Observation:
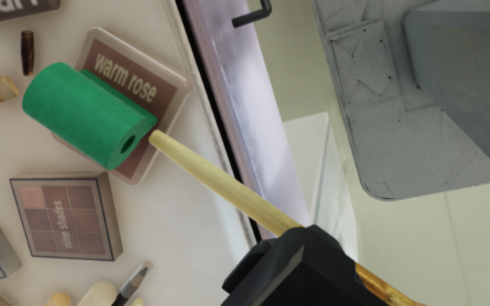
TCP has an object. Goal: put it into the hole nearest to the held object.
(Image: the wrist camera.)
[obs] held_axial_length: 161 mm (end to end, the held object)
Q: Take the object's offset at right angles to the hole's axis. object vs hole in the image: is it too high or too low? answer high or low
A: high

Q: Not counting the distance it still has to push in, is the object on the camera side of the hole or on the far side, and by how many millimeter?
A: On the far side, 3.9 mm.

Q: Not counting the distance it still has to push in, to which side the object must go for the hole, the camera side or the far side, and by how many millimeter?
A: To the camera side, 3.9 mm.
